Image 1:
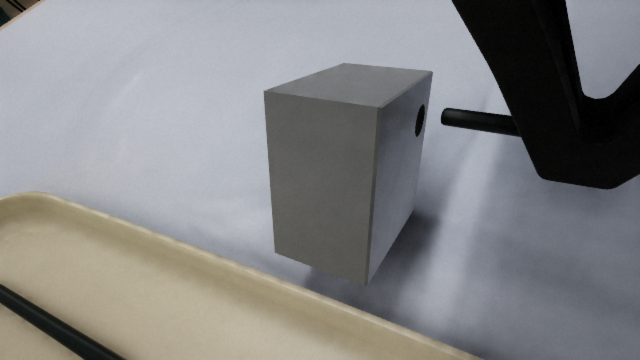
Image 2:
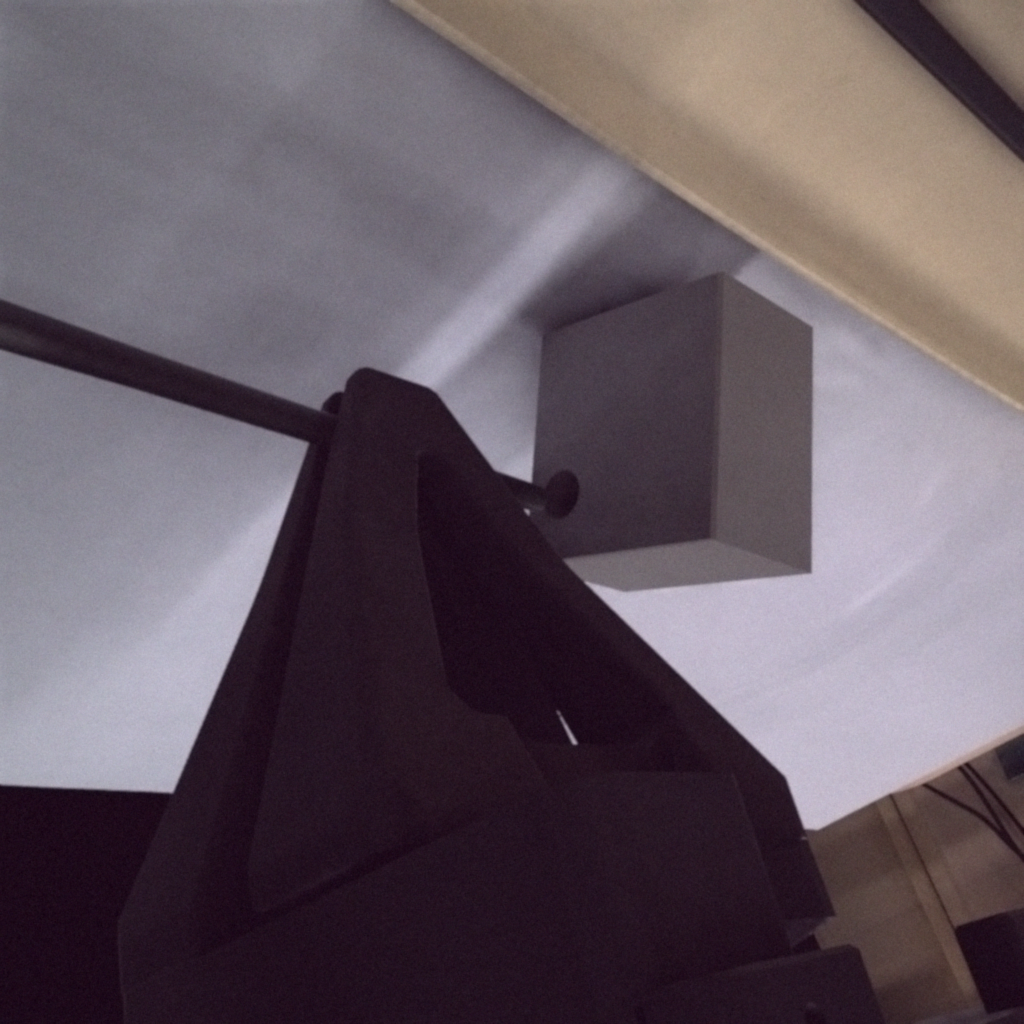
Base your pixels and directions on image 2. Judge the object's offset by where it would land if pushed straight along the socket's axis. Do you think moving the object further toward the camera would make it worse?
Yes
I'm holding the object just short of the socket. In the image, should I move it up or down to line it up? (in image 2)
up
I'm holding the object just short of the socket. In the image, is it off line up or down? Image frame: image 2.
down
